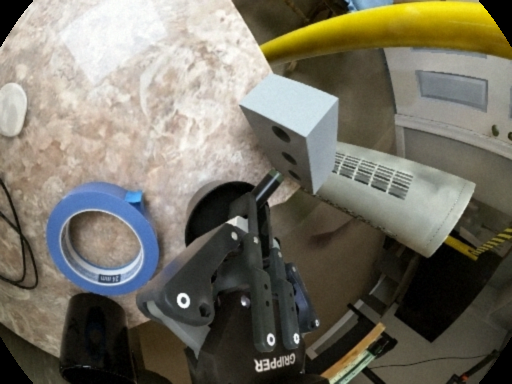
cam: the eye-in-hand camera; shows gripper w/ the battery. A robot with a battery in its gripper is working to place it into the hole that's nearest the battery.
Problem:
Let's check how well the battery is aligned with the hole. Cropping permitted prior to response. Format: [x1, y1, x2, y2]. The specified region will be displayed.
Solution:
[200, 110, 300, 210]
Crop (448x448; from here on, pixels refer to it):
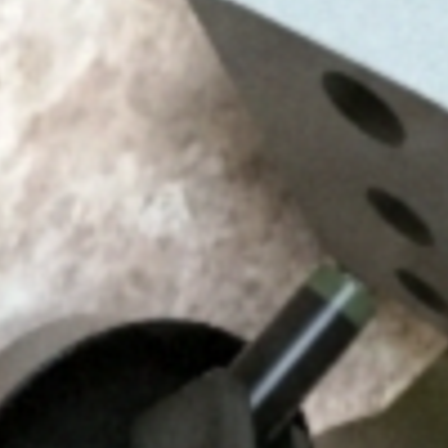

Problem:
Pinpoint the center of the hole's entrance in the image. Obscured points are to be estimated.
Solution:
[399, 217]

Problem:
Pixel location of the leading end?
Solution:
[353, 280]

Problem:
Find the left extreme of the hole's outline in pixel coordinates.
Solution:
[365, 189]

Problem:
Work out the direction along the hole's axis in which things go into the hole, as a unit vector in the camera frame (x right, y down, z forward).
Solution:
[0.64, -0.76, 0.07]

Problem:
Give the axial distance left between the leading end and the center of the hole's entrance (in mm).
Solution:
12

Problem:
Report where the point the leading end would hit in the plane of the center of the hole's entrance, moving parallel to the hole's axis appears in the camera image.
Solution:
[395, 230]

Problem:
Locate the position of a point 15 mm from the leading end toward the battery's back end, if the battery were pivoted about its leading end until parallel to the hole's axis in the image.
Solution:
[300, 344]

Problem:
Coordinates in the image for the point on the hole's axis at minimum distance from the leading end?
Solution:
[355, 269]

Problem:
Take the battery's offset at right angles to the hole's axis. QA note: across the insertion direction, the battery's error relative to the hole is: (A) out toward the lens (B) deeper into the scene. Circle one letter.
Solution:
B

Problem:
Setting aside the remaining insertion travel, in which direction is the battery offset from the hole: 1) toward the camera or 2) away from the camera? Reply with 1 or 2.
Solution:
2

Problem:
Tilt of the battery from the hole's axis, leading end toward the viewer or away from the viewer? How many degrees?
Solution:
2° toward
